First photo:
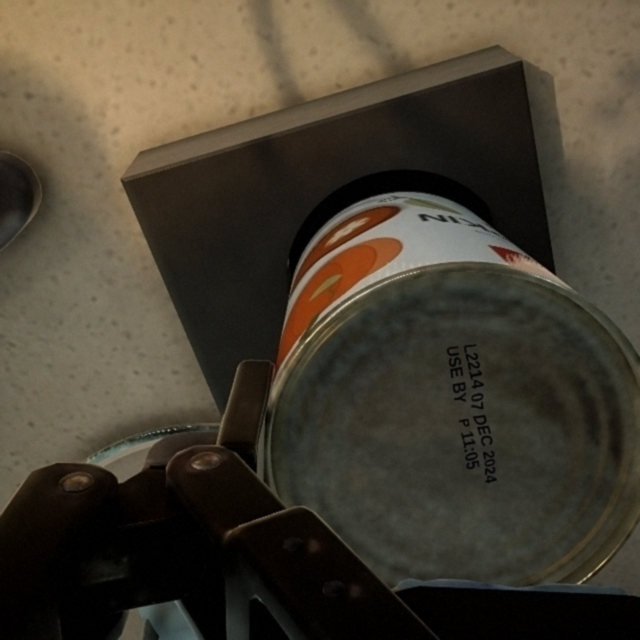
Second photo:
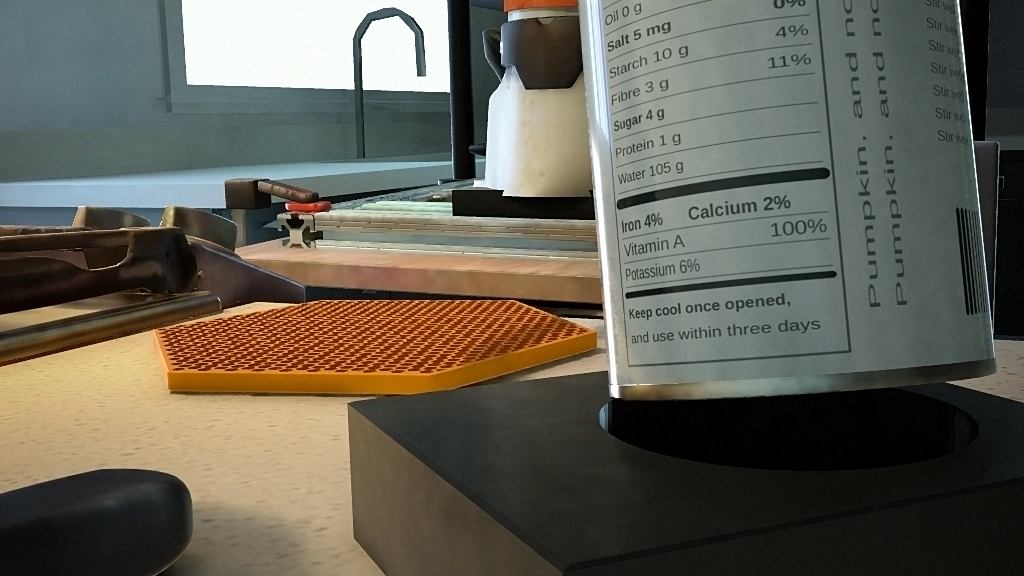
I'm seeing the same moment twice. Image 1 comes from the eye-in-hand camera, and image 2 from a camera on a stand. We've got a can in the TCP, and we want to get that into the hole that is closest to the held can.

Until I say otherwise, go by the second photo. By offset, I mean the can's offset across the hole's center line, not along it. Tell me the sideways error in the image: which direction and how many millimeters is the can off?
Right, 2.8 mm
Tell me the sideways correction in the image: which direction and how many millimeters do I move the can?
Left, 2.8 mm
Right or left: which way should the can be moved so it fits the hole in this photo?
left
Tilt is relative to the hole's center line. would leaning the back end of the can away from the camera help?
no
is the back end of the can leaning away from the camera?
yes
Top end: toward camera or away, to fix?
toward
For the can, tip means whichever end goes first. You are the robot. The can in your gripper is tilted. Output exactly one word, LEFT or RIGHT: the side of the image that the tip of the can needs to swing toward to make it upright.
LEFT
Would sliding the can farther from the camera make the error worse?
No
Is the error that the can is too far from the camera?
No
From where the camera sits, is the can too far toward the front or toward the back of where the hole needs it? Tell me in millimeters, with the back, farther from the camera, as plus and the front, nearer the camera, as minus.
-4.9 mm
